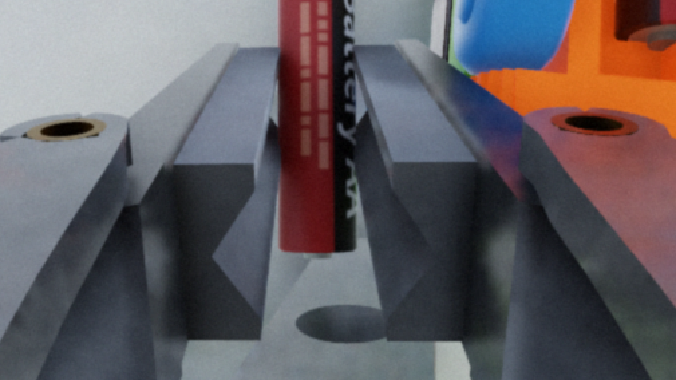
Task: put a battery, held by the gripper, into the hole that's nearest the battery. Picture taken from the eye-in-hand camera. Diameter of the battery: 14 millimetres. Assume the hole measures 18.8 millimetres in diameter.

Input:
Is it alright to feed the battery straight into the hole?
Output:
Not yet. Tilt the battery's rear end 11.5° toward the camera, pivoting on its leading end. Shift the battery 5 mm right and 3 mm away from the camera. Then slide it straight in.
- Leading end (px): (317, 257)
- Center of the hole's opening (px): (347, 322)
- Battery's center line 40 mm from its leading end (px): (316, 36)
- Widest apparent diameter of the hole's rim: 104 px
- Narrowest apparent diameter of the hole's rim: 38 px
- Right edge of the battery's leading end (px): (356, 257)
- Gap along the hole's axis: 13 mm
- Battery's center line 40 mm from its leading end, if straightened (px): (313, 28)
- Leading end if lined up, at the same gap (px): (345, 252)
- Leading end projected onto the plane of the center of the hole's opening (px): (319, 329)
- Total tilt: 11.5°
